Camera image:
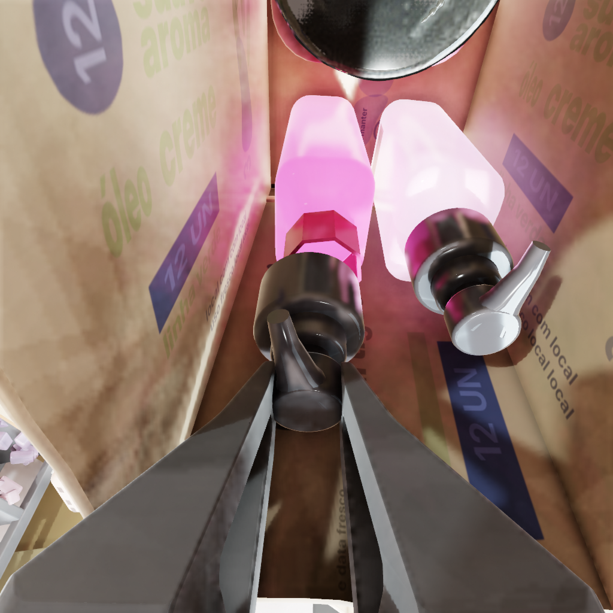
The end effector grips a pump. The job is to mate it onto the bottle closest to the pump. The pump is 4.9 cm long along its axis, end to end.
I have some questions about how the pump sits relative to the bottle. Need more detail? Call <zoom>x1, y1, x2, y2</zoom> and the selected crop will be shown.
<zoom>200, 170, 500, 470</zoom>
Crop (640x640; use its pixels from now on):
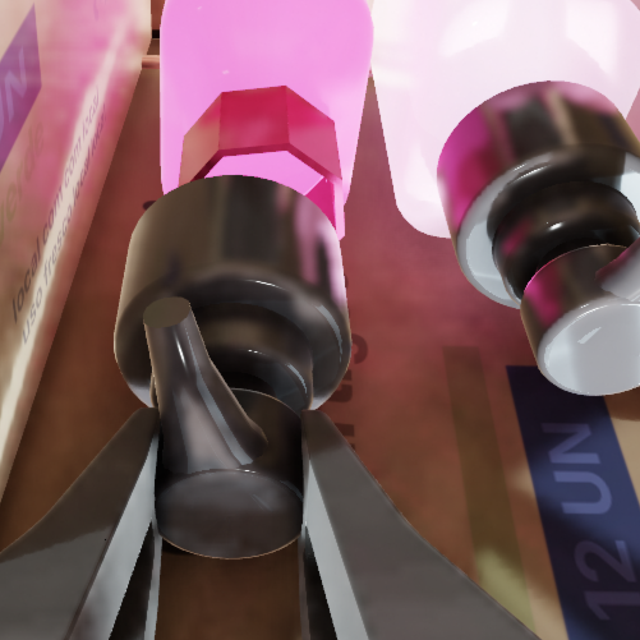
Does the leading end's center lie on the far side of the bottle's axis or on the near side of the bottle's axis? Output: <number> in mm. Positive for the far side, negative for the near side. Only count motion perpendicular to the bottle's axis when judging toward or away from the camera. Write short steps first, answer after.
Leading end at [234, 263], bottle at [262, 215]
Gap along the axis ≈ 8.6 mm
Pushed straight on, it lands at [235, 232]
Its miss has a component of 16.4 px to the far side
Scale that way ≈ 4.67 px/mm
Offset = 16.4 / 4.67 = 3.5 mm
Answer: +3.5
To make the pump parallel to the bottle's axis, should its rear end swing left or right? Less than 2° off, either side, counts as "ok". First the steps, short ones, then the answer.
Leading end at [234, 263]
30 mm back along its center line: [231, 400]
If it were straight, that would be at [230, 399]
The difference has a component of 1.0 px right
At about 7.14 px/mm, that's 1.0 / 7.14 = 0.1 mm
Its rear end leans asin(0.1 / 30) = 0° that way
Answer: ok
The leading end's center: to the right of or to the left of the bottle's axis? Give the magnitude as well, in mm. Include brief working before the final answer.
Leading end at [234, 263], bottle at [262, 215]
Gap along the axis ≈ 8.6 mm
Pushed straight on, it lands at [235, 232]
Its miss has a component of 26.6 px left
Scale that way ≈ 5.81 px/mm
Offset = 26.6 / 5.81 = 4.6 mm
Answer: 4.6 mm left
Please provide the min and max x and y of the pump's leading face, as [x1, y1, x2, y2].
[128, 174, 340, 339]
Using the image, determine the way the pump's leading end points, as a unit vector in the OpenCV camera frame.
[0.02, -0.66, 0.75]
